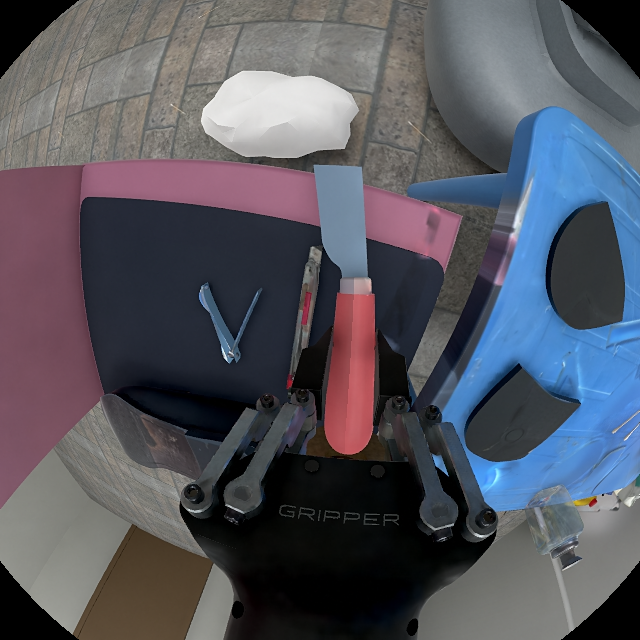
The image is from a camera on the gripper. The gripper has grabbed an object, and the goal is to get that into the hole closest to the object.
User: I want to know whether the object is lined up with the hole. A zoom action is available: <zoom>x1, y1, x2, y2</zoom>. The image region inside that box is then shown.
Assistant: <zoom>250, 290, 490, 530</zoom>
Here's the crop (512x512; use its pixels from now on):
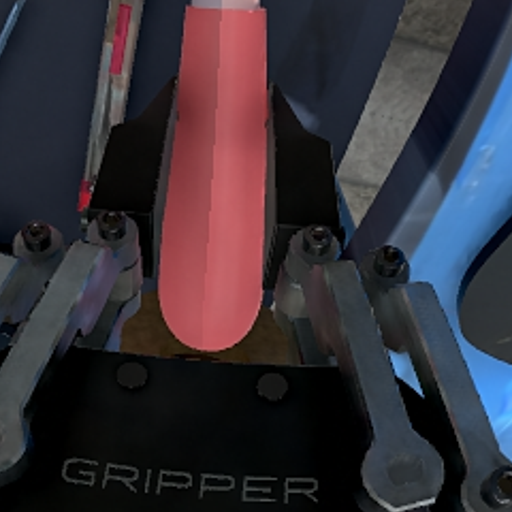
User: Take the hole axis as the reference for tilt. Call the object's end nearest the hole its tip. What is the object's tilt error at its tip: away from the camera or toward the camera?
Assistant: The tip is off by 10° toward the camera.
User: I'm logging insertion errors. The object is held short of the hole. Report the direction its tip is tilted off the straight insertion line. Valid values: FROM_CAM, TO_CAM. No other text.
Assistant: TO_CAM
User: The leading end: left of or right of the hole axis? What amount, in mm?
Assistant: left, 1.9 mm
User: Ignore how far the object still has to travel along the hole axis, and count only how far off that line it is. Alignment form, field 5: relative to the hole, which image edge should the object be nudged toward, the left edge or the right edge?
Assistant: Right edge
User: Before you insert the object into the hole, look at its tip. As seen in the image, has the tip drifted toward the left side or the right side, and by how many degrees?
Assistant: The right side, 10 degrees
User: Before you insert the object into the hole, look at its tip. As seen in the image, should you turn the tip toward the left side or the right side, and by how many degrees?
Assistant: The left side, 10 degrees
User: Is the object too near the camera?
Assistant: No
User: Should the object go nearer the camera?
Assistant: Yes
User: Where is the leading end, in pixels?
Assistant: [207, 339]
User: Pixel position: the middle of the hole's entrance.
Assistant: [206, 363]
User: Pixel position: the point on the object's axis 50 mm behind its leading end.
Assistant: [213, 199]
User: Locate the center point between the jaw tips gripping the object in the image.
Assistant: [223, 84]
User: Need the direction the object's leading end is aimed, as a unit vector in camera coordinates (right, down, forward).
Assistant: [0.01, 0.98, 0.20]
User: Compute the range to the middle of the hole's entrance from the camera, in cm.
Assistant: 19.9 cm
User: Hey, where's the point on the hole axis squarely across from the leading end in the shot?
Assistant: [211, 345]
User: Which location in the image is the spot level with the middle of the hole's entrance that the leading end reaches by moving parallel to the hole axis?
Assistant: [201, 357]
